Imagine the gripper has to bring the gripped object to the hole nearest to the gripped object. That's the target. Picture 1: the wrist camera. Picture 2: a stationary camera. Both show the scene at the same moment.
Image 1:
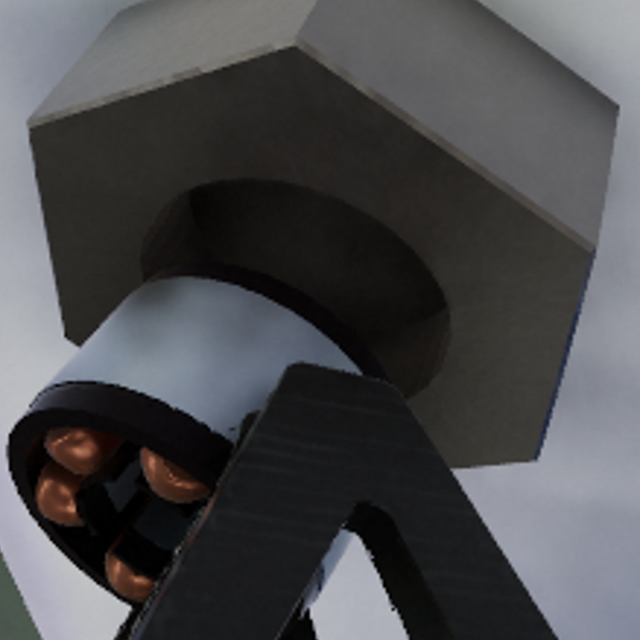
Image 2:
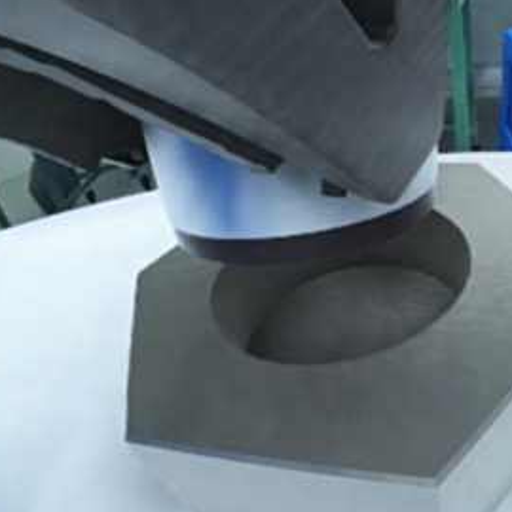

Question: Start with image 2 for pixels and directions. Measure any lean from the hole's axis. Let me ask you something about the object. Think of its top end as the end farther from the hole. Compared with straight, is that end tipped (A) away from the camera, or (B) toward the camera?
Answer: A
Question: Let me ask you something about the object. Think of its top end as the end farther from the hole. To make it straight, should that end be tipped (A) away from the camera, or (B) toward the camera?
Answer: B
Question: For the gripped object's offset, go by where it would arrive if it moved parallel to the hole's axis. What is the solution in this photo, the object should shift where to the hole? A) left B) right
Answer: B
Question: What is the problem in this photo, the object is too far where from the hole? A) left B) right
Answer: A
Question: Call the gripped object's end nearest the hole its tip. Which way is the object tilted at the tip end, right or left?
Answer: Left
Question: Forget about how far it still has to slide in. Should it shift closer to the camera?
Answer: Yes
